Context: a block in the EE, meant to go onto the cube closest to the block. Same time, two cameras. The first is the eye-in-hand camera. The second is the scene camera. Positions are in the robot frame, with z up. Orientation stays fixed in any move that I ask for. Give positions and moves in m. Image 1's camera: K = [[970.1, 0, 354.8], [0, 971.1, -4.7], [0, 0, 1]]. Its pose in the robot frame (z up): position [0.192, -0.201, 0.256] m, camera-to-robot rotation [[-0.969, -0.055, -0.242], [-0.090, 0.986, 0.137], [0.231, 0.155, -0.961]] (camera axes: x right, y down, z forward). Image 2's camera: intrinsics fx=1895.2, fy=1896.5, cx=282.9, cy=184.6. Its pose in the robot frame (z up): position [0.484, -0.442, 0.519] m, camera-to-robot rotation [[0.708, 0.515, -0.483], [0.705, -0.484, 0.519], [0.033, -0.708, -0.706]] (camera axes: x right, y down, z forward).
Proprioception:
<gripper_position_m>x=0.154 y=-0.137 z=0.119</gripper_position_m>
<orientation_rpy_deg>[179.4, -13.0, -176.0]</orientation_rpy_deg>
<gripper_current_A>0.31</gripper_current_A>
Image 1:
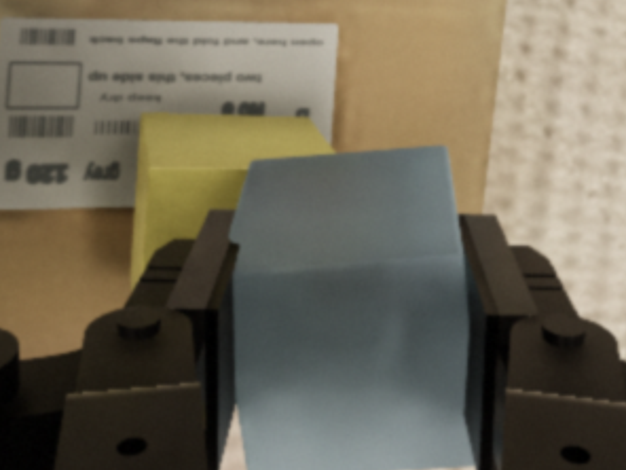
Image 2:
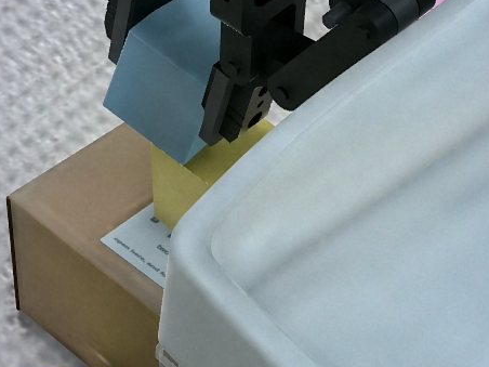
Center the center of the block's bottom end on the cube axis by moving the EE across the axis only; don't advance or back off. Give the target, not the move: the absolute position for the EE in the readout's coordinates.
x=0.173 y=-0.130 z=0.119
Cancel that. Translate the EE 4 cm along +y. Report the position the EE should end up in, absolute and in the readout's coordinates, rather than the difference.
x=0.154 y=-0.097 z=0.119
